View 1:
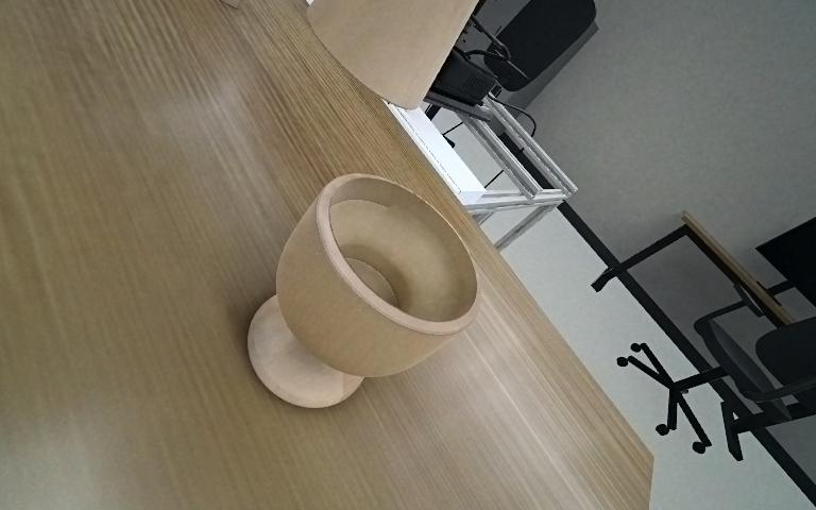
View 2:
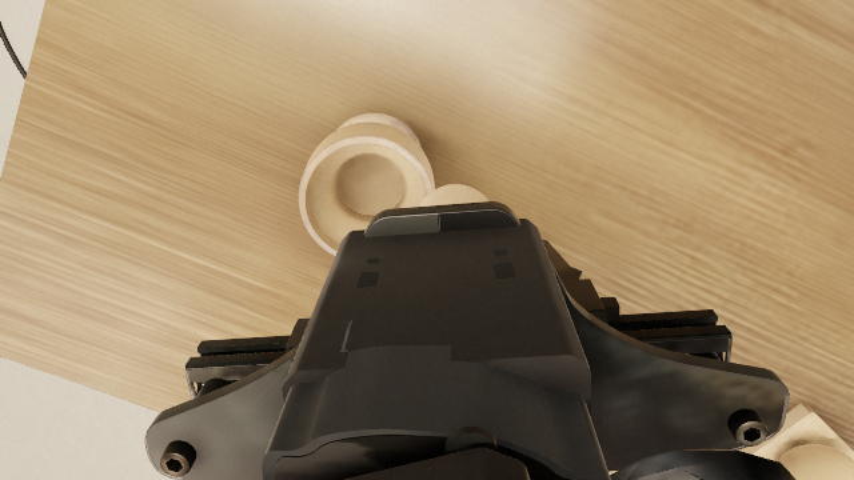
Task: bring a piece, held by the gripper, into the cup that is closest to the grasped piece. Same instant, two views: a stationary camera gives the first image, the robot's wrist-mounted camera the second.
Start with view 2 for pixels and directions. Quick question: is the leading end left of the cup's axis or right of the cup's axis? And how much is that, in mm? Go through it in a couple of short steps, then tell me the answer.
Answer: Leading end at [455, 222], cup at [366, 202]
Gap along the axis ≈ 26.0 mm
Pushed straight in, it lands at [450, 196]
Its miss has a component of 84.2 px right
Scale that way ≈ 2.86 px/mm
Offset = 84.2 / 2.86 = 29.4 mm
Answer: Right, 29.4 mm

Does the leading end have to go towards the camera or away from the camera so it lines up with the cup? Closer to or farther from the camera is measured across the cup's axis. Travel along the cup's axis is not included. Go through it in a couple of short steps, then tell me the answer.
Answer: View 2: leading end at [455, 222], cup at [366, 202]
View 1: leading end at [368, 60], cup at [409, 243]
Let g be the gap along the axis, d the offset away from view 2's camera, and s the offset to the right in view 2
s ≈ 29.5 mm
In view 2 it looks 0.5 mm out along the axis: 0.32 g + 0.93 d - 0.19 s = 0.5
In view 1 it looks 19.4 mm out along the axis: 0.83 g + 0.55 d - 0.03 s = 19.4
Solving: g = 26.0 mm, d = -2.4 mm
Answer: Away

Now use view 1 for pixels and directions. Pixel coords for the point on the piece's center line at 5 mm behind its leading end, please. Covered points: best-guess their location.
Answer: [383, 36]

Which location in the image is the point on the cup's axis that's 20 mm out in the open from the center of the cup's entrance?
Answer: [464, 185]

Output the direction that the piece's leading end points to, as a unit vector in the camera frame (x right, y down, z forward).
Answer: [-0.63, 0.54, 0.56]

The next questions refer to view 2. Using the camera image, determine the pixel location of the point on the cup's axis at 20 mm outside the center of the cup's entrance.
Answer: [362, 222]

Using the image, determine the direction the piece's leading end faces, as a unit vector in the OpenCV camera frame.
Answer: [0.05, -0.37, 0.93]

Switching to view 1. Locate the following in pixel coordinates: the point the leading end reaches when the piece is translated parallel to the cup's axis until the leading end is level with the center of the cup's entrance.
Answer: [311, 163]
